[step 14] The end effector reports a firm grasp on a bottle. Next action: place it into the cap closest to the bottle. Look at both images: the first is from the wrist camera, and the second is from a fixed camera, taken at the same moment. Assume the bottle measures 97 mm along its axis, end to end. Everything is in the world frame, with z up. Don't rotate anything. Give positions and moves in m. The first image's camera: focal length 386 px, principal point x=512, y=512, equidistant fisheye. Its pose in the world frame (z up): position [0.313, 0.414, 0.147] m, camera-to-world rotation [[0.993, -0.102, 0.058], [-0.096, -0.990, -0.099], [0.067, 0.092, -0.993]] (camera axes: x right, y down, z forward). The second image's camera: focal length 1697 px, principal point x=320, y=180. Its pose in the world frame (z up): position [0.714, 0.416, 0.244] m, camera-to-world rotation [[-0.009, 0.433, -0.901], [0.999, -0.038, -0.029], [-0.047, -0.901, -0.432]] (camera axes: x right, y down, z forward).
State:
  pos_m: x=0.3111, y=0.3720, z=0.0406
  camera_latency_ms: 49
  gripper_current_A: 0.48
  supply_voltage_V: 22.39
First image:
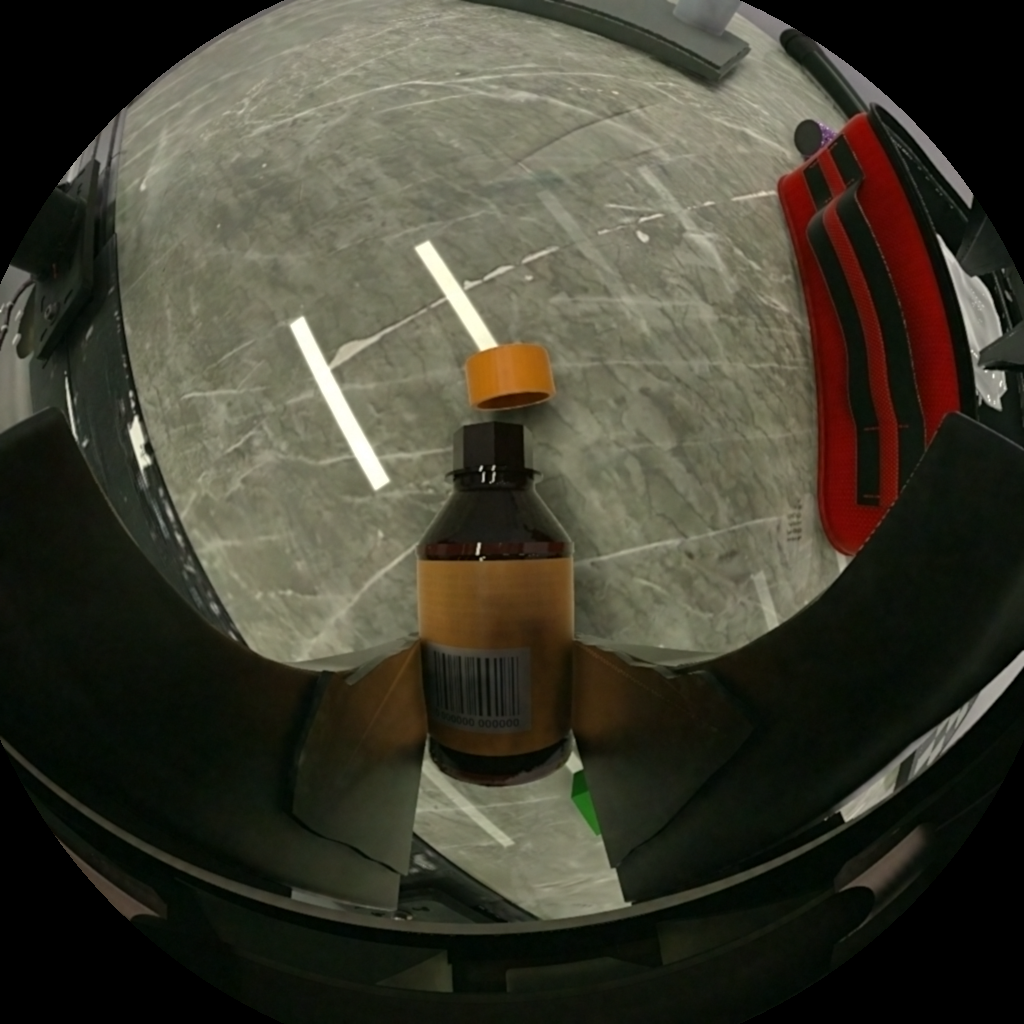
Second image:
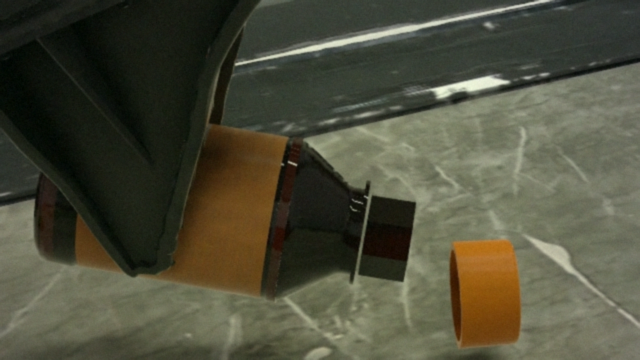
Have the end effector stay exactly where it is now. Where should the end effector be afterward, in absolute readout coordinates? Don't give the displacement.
x=0.3111, y=0.3720, z=0.0406
